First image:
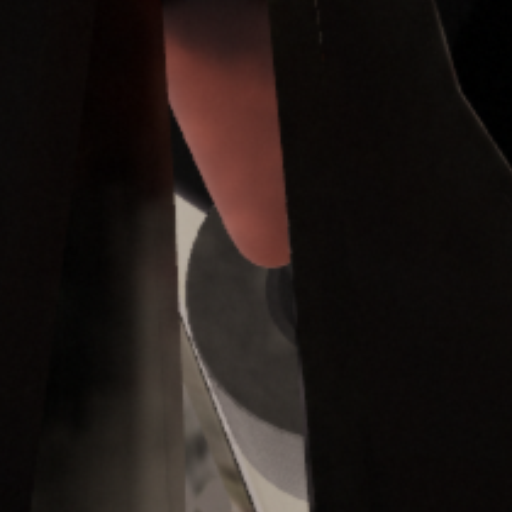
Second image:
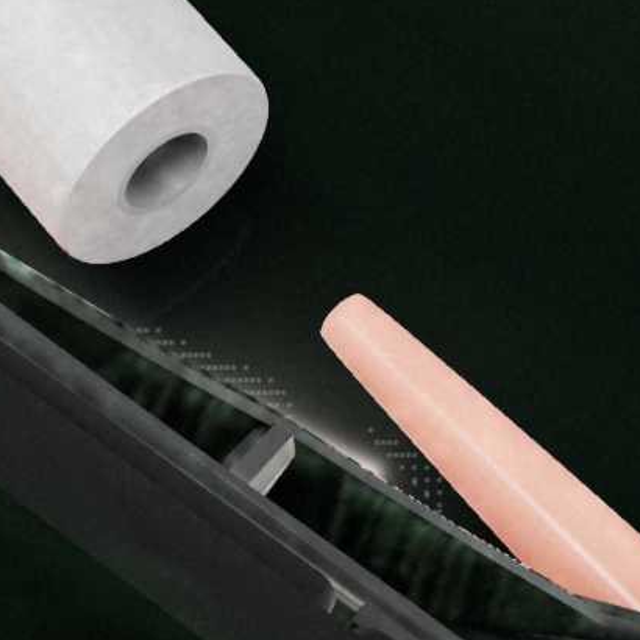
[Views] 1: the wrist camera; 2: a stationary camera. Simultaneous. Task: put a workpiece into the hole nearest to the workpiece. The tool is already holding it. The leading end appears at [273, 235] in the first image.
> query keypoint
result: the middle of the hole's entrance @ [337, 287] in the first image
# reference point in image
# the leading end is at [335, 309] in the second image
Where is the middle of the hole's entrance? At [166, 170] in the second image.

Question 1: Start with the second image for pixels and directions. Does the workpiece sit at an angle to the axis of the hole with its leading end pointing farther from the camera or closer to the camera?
closer

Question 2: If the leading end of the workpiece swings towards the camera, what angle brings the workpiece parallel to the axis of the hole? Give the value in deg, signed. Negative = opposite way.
-4

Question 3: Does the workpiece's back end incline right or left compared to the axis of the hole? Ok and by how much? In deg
3° right

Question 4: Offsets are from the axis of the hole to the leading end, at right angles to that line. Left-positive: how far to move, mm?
4 mm

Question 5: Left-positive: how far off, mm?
-4 mm

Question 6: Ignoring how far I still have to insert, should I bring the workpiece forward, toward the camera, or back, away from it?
I should bring it back.

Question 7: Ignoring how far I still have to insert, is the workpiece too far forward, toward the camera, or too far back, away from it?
It's too far forward.
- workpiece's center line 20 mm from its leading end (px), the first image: [256, 149]
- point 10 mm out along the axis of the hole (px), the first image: [336, 265]
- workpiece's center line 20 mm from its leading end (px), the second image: [463, 436]
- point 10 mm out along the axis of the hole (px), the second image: [219, 231]
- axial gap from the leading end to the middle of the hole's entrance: 28 mm
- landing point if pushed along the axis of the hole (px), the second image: [182, 136]
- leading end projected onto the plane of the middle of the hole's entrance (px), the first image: [284, 302]

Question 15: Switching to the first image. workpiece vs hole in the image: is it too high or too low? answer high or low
low

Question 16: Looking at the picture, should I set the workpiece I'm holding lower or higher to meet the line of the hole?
higher
